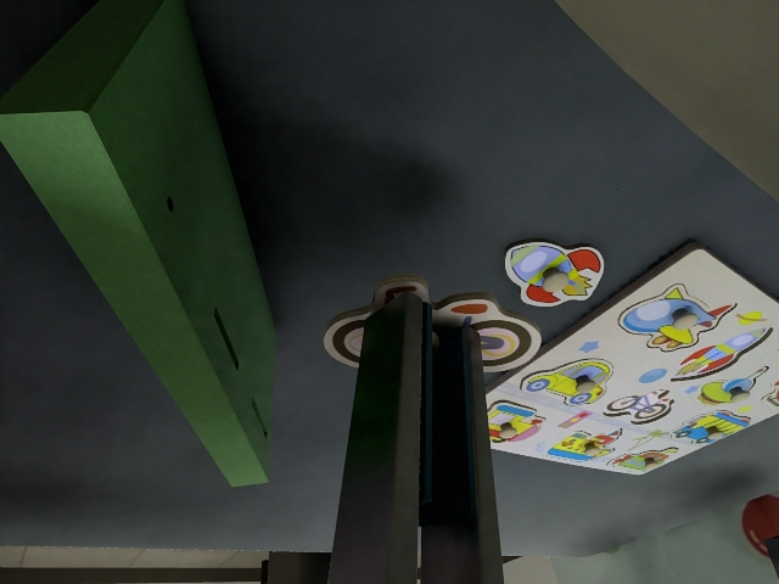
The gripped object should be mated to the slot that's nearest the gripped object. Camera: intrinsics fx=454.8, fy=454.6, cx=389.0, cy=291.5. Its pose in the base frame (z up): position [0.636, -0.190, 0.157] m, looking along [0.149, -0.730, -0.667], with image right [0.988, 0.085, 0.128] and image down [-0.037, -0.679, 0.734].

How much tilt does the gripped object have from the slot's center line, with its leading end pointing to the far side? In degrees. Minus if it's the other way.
4
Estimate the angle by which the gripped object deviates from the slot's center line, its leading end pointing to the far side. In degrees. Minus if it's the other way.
4
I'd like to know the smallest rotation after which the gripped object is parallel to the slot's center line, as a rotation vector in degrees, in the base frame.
[-1, 9, 1]
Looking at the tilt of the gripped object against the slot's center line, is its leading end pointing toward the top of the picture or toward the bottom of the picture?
up
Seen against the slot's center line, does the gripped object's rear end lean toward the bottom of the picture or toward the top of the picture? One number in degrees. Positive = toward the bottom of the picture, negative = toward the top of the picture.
8
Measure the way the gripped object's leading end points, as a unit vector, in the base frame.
[-0.99, -0.05, -0.15]
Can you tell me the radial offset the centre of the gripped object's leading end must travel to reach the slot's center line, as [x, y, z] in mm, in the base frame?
[-0.2, 3.3, -0.4]
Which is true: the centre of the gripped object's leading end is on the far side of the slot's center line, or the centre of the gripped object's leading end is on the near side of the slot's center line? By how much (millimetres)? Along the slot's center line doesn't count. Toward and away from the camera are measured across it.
far side, 2.4 mm
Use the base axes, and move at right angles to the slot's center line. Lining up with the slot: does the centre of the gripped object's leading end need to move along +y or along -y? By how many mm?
+y, 3.3 mm
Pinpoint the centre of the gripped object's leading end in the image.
(323, 339)
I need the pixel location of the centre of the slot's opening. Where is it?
(227, 340)
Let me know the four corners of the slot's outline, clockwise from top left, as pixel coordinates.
(215, 305), (238, 362), (237, 372), (213, 315)
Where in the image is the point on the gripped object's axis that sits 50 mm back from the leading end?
(474, 345)
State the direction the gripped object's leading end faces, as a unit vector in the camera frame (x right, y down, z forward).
[-1.00, -0.04, -0.01]
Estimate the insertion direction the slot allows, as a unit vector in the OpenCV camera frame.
[-0.99, 0.09, -0.10]
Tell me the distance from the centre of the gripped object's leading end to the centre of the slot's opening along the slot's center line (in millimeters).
30.4 mm
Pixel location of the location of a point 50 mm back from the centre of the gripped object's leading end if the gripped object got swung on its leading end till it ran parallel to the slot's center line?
(471, 324)
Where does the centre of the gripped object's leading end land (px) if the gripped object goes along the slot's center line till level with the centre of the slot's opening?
(229, 348)
